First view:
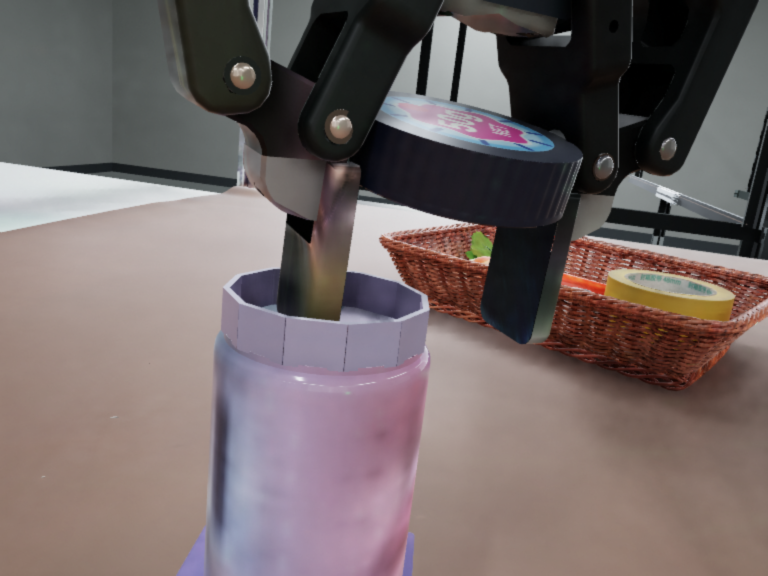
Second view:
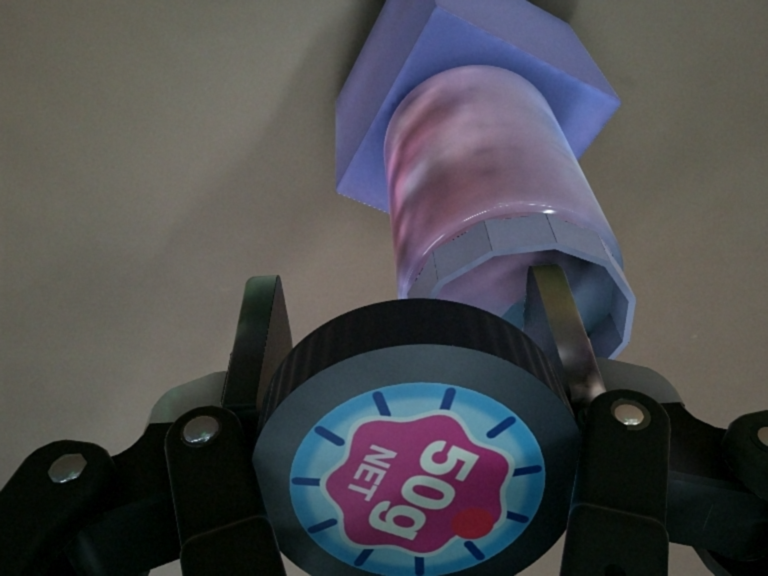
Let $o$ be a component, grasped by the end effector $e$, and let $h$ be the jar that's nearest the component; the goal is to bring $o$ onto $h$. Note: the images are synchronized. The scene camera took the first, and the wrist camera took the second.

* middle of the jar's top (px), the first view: [329, 291]
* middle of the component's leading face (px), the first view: [447, 182]
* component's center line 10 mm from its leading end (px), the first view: [459, 138]
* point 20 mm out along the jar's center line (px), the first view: [337, 201]
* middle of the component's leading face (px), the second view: [413, 431]
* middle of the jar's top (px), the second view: [521, 334]
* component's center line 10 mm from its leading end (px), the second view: [417, 471]
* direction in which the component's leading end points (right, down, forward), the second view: [-0.02, -0.46, 0.89]
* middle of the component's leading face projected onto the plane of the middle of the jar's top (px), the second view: [402, 326]
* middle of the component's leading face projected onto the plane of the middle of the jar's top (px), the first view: [433, 294]

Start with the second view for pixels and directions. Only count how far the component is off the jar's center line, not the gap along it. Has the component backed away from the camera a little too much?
No

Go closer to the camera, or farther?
Farther.

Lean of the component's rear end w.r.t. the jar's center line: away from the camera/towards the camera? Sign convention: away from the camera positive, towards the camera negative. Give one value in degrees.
-12.6
